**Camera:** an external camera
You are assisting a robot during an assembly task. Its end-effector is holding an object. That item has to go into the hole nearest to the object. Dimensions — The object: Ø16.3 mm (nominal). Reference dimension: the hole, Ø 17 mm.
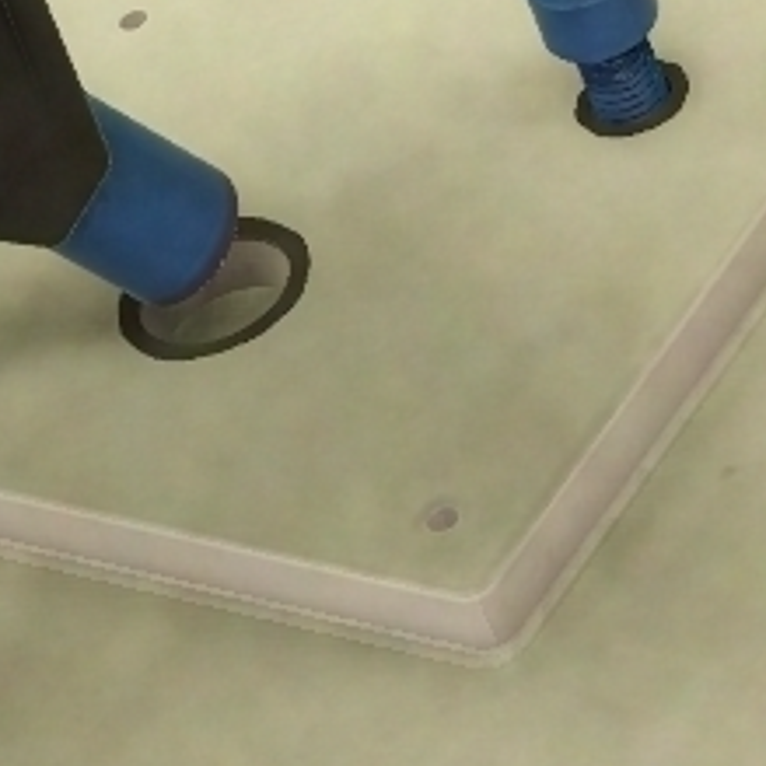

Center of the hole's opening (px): [213, 288]
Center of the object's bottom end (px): [185, 237]
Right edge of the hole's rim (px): [287, 255]
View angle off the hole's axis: 52.6 degrees
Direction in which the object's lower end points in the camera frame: [0.67, 0.39, 0.63]
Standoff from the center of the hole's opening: 0.0076 m
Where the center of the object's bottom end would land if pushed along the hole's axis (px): [208, 289]
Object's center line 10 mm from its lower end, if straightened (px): [153, 168]

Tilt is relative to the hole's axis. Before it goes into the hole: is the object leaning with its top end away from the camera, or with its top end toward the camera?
toward

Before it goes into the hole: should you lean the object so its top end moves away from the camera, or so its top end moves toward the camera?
away

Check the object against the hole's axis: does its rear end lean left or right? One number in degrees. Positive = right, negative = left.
-27.4

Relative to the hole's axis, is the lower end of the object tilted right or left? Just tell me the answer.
Right

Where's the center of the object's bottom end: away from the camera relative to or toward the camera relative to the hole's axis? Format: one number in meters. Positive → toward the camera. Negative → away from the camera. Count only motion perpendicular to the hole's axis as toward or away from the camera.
-0.0002
